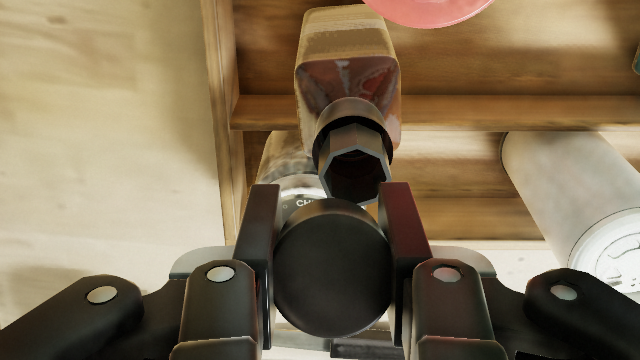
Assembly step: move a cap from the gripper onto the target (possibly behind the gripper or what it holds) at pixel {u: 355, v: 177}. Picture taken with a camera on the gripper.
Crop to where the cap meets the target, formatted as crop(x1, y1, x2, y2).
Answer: crop(220, 80, 500, 360)
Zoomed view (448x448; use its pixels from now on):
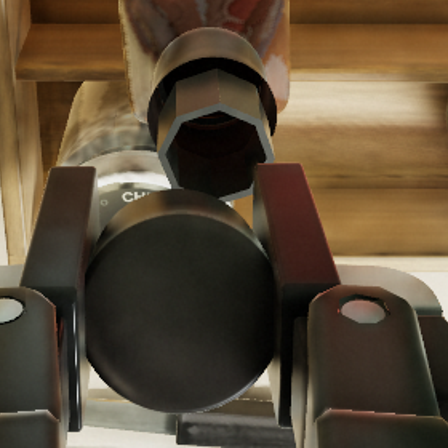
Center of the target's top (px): (216,156)
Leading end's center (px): (177,274)
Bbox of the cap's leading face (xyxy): [91, 188, 263, 356]
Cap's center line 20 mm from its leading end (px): (179,317)
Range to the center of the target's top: 17.3 cm
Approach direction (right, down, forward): [0.01, -0.48, 0.88]
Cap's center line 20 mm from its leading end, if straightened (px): (177,363)
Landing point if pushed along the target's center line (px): (177,157)
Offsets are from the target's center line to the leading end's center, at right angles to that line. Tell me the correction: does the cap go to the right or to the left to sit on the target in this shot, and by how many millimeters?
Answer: To the right, 7 millimeters
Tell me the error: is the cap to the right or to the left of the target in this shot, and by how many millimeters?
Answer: To the left, 7 millimeters
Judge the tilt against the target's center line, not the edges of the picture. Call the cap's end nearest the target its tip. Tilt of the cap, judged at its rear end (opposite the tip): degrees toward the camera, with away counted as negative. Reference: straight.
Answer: 19°
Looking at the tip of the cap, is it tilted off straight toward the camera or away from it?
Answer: Away
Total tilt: 19 degrees
